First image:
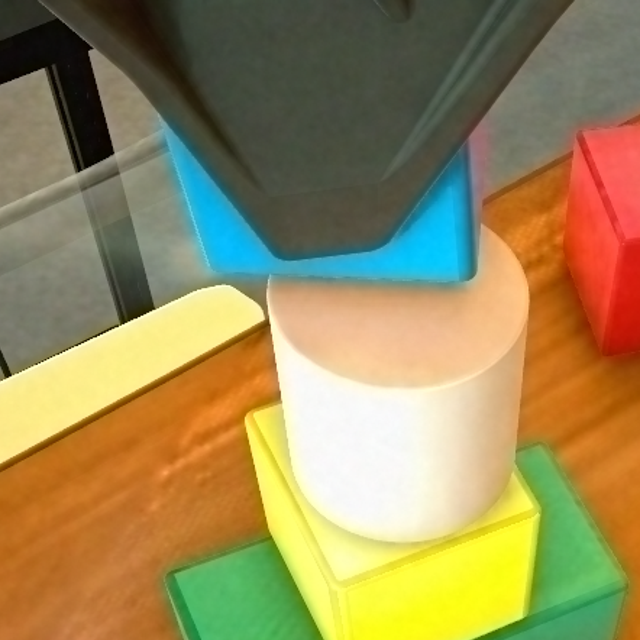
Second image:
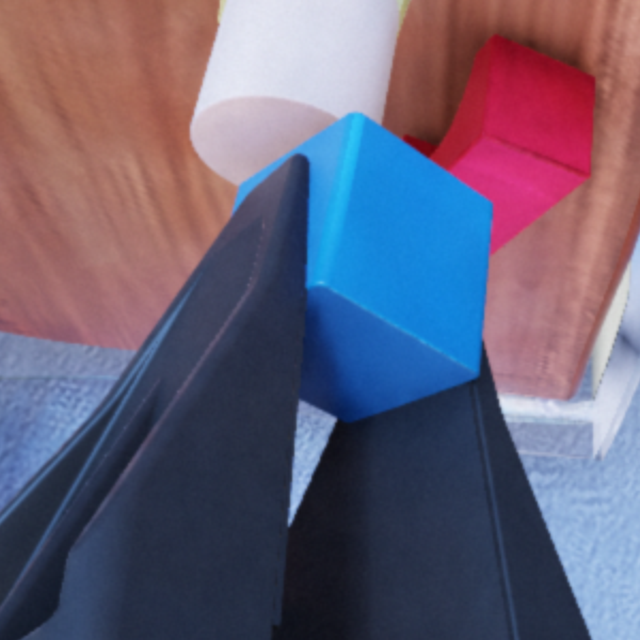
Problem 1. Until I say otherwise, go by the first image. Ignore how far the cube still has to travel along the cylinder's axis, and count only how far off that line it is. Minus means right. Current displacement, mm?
4.4 mm
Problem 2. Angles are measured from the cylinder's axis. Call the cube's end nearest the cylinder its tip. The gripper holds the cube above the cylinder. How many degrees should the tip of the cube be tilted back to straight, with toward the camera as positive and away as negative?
+2°
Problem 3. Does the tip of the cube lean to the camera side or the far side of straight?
It leans to the far side, by 2°.
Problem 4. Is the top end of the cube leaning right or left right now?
Left
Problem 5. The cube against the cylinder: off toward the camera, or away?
away
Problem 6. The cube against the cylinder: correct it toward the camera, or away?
toward the camera
